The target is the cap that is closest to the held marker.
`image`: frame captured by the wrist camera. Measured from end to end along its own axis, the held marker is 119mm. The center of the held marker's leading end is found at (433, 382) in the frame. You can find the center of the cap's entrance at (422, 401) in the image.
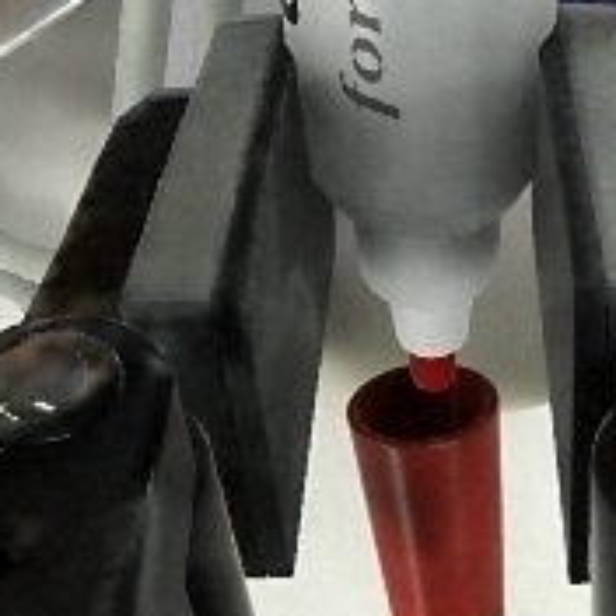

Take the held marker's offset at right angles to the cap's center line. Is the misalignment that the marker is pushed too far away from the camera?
No
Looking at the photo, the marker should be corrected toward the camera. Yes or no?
No
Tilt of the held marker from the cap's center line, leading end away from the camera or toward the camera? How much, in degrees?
Away, 15°
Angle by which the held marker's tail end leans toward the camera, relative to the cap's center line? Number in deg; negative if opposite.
+15
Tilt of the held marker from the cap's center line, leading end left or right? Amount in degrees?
Left, 3°
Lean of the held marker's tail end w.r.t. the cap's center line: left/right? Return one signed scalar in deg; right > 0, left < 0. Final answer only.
+3
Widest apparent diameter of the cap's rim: 130 px
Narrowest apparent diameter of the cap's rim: 70 px
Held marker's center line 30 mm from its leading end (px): (423, 99)
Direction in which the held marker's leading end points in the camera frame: [0.01, 0.77, 0.64]
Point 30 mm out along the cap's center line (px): (388, 106)
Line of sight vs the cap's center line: 57°
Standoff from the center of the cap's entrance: 6.7 mm
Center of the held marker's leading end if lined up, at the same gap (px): (415, 341)
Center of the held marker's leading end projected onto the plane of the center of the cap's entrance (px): (440, 443)
